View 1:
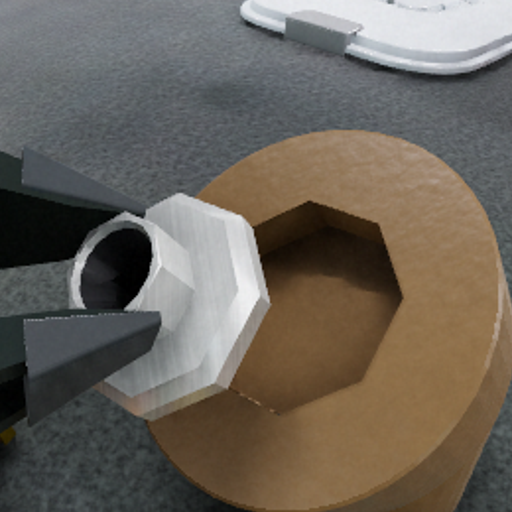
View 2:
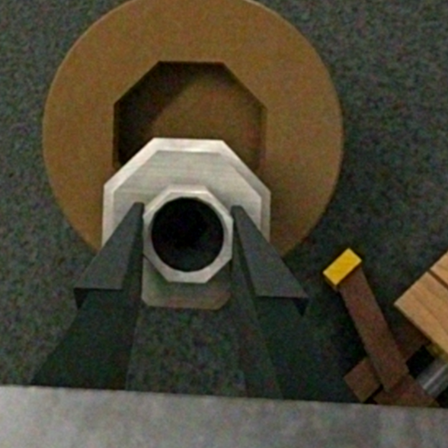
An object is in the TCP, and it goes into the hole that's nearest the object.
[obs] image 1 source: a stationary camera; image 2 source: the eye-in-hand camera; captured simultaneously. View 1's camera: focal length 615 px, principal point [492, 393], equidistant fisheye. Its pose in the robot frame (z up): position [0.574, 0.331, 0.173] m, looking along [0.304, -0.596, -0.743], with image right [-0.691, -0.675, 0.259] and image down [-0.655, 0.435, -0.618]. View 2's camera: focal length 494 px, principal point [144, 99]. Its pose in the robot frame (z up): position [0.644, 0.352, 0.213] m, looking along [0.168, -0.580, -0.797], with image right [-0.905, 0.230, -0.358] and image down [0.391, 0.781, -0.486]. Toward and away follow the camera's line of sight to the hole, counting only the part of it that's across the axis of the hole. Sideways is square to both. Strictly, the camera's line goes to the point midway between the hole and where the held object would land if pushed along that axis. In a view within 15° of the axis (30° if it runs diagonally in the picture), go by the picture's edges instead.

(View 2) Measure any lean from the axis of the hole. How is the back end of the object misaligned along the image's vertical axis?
Tilted up
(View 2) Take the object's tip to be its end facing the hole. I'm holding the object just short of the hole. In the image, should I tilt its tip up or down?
Up
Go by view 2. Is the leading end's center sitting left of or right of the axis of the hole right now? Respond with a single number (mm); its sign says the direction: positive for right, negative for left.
-0.8
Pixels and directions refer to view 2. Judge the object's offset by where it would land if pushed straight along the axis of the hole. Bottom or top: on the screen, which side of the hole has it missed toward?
bottom
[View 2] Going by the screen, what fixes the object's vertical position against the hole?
Bring it higher
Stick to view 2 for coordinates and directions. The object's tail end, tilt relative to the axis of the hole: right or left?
right
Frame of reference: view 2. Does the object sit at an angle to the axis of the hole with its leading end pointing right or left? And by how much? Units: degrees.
left, 3 deg
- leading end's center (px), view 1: [169, 307]
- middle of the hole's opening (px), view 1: [293, 301]
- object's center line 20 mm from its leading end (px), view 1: [118, 274]
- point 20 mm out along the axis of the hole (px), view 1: [255, 267]
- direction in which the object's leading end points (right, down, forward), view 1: [0.04, 0.20, 0.98]
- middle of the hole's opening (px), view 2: [188, 137]
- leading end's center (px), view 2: [184, 218]
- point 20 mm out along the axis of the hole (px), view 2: [187, 143]
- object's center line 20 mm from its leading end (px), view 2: [187, 234]
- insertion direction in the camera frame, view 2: [0.10, -0.01, 1.00]
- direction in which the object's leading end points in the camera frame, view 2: [0.05, 0.05, 1.00]
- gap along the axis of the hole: 20.6 mm
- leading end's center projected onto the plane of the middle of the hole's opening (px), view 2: [185, 203]
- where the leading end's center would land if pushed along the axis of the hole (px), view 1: [216, 335]
